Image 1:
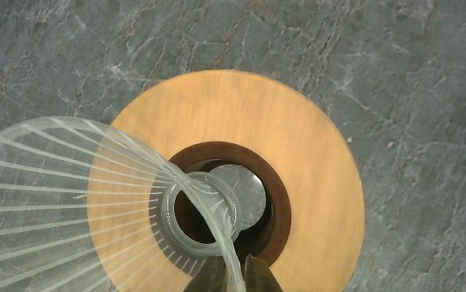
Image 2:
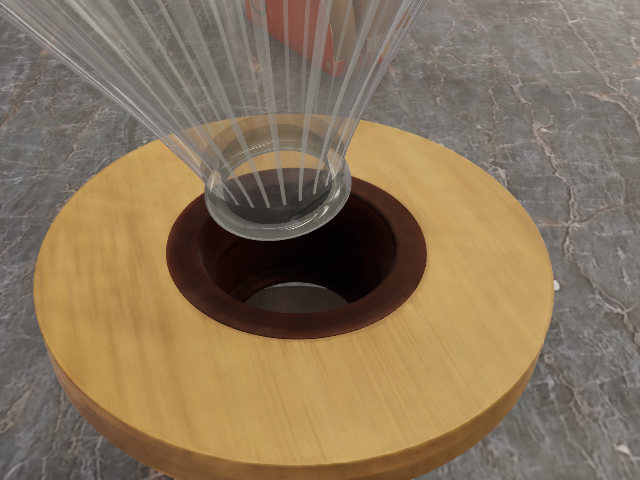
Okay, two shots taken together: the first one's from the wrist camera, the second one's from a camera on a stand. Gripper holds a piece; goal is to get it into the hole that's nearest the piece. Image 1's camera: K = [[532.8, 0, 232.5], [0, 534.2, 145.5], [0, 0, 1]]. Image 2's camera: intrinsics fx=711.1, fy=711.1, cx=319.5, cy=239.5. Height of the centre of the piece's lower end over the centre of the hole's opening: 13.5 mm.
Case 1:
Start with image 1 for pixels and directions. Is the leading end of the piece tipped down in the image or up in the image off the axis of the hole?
Up

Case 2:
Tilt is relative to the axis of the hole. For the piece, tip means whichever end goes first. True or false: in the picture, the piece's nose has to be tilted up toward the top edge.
False

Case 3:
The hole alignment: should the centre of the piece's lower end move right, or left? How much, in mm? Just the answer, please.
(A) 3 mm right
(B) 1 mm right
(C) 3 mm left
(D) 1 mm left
A

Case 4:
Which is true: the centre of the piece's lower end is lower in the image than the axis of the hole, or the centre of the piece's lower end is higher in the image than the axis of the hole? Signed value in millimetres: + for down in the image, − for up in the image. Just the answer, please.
-4

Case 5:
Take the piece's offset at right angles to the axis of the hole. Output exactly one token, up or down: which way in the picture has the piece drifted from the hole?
up

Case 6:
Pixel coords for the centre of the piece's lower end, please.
(203, 212)

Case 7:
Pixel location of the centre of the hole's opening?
(217, 214)

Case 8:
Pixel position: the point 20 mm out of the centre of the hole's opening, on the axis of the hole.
(205, 228)

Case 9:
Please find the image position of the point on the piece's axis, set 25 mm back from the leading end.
(173, 233)

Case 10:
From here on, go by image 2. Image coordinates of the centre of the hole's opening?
(297, 241)

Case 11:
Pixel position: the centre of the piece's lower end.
(278, 189)

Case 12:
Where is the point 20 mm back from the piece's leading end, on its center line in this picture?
(265, 119)

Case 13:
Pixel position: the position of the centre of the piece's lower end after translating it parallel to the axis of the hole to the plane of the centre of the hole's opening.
(279, 234)

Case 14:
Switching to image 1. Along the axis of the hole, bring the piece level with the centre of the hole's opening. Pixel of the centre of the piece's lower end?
(211, 203)

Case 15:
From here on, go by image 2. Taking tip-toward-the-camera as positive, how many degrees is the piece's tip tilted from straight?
-7 degrees

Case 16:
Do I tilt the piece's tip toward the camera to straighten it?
Yes.
